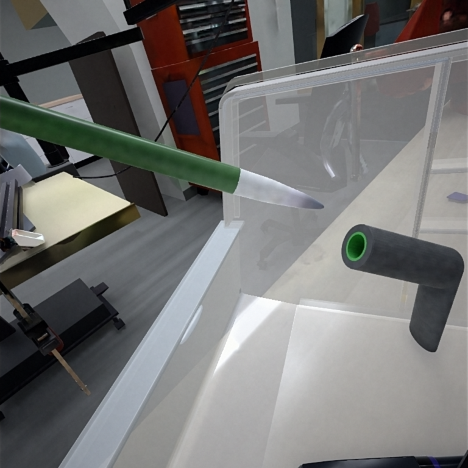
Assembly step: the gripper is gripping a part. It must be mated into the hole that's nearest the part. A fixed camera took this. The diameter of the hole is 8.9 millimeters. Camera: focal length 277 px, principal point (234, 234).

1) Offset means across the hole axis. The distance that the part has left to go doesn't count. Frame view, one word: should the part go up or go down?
down
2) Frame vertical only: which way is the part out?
Toward the top
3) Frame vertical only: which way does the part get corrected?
Toward the bottom
